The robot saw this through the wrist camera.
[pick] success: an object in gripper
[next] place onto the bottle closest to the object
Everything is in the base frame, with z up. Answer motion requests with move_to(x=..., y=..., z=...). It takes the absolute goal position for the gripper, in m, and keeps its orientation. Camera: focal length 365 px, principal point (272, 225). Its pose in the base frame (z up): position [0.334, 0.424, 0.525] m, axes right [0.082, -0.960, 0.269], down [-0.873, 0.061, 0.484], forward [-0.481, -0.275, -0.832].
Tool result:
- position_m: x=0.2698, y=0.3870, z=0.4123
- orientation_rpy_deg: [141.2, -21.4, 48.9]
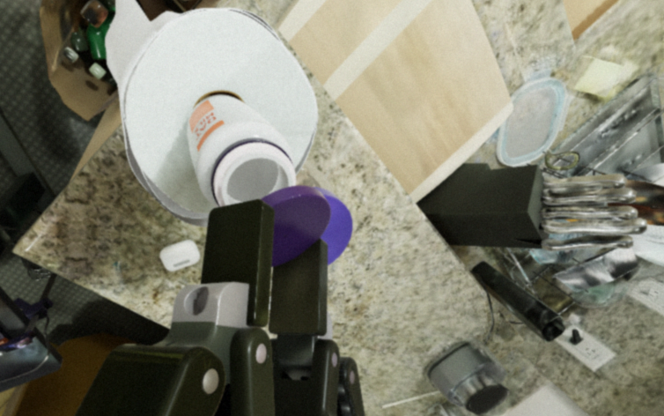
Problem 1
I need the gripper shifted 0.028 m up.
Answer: move_to(x=0.2698, y=0.3870, z=0.4403)
